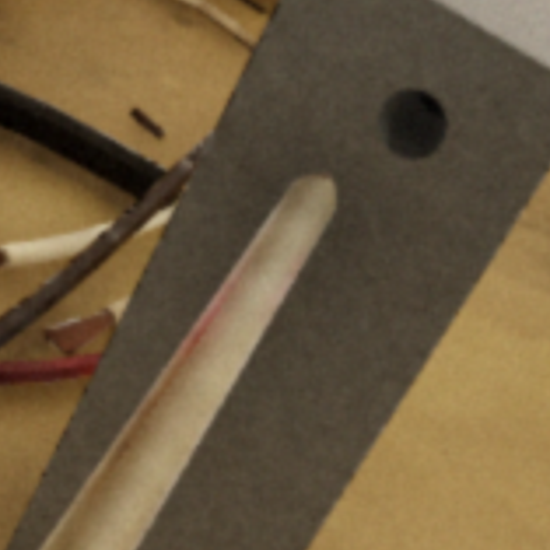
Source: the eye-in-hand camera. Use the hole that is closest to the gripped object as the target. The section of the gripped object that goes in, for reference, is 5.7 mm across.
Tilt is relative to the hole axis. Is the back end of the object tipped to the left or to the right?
right
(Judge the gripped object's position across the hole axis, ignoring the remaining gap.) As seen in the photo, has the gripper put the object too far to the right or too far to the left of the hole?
It has put it too far to the left.
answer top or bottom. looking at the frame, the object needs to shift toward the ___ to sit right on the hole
top
